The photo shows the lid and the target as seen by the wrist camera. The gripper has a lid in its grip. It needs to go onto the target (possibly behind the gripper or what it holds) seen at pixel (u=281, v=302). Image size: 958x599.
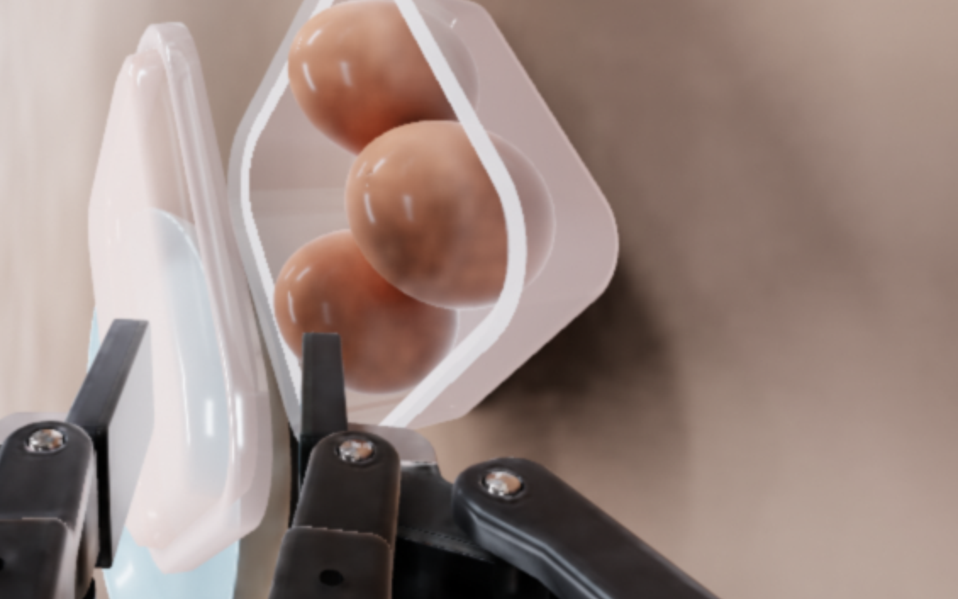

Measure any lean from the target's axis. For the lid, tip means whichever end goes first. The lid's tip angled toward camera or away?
toward

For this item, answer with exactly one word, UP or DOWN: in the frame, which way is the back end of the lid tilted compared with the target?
DOWN

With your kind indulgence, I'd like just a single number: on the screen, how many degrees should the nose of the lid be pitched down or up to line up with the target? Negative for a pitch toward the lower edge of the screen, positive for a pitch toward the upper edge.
-3.5°

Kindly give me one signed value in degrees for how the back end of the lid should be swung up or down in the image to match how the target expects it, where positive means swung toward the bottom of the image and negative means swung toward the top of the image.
-3.5°

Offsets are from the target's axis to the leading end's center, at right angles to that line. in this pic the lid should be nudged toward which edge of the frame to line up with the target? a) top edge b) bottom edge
b

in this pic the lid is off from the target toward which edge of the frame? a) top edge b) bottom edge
a
